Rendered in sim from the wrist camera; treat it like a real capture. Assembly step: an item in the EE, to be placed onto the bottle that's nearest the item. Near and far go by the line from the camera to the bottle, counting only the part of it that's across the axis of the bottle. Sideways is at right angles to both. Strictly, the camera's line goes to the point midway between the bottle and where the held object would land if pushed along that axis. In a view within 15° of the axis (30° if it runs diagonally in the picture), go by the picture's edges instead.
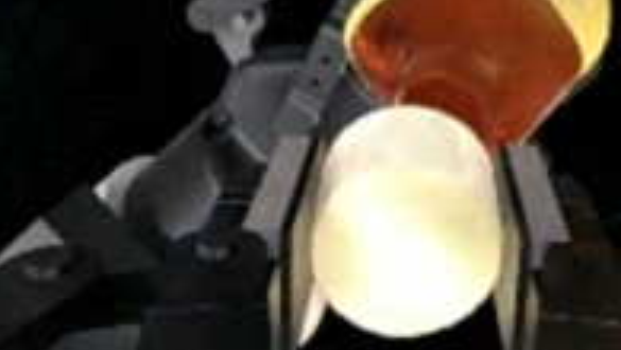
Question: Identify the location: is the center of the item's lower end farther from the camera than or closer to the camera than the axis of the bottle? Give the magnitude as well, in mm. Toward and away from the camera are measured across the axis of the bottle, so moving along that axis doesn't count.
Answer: 0 mm
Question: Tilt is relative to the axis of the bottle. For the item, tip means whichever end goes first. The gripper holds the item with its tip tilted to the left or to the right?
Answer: The tip is tilted to the left.
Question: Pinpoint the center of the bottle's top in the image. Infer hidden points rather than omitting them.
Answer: (437, 125)
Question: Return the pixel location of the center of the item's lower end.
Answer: (409, 185)
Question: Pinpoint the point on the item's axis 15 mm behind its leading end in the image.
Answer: (408, 224)
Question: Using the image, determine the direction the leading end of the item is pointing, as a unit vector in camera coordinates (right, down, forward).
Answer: [0.00, -0.28, 0.96]
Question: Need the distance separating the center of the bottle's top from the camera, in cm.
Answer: 19.4 cm
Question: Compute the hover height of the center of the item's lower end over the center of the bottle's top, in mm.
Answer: 31
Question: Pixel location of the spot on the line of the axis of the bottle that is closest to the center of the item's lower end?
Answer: (409, 186)
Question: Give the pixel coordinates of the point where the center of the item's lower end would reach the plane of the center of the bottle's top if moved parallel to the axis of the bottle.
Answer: (437, 124)
